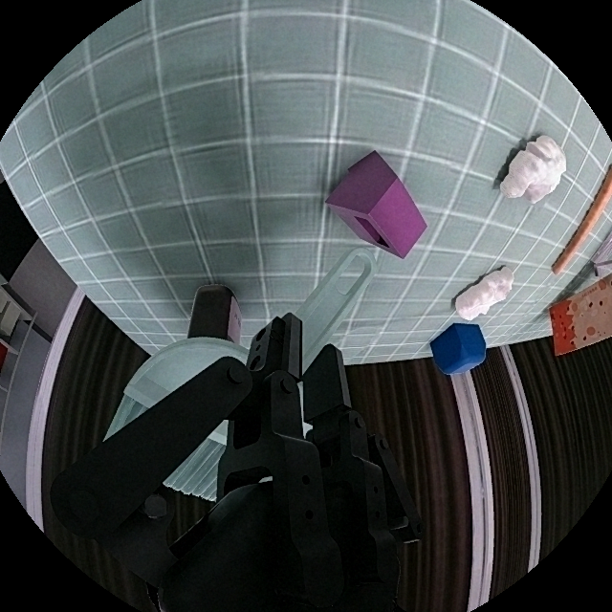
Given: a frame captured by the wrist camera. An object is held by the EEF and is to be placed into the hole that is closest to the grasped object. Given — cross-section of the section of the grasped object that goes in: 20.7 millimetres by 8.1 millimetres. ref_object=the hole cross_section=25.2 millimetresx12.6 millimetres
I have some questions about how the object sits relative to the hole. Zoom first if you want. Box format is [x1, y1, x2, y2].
[280, 210, 460, 390]
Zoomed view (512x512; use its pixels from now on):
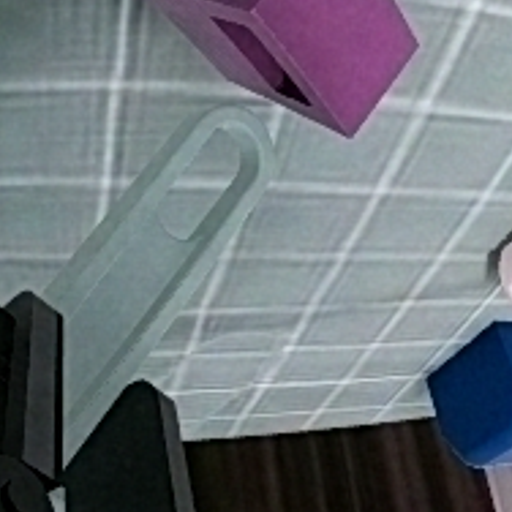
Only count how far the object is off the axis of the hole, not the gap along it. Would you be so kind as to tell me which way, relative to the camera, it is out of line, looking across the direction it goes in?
Away from the camera
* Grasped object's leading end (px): (252,120)
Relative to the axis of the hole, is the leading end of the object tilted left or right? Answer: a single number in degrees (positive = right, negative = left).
-1
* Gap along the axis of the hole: 9.0 mm
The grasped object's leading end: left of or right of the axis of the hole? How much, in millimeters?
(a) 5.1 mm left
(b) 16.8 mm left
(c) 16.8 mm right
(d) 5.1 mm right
d
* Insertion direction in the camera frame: [0.61, -0.78, -0.16]
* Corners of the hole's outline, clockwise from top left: (206,13), (249,27), (315,110), (274,91)
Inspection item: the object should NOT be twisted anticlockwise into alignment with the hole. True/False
True
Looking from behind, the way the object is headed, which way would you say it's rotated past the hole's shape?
Counterclockwise.
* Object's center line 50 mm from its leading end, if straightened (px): (94,319)
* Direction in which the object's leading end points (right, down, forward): [0.62, -0.78, 0.08]
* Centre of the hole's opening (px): (263,62)
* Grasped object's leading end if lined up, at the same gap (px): (234,98)
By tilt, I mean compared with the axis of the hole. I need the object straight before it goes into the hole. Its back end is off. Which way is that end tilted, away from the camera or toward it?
Toward the camera.
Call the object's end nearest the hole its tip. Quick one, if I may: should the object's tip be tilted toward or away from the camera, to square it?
Toward
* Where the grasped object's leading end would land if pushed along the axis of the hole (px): (279,85)
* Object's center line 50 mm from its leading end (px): (95,325)
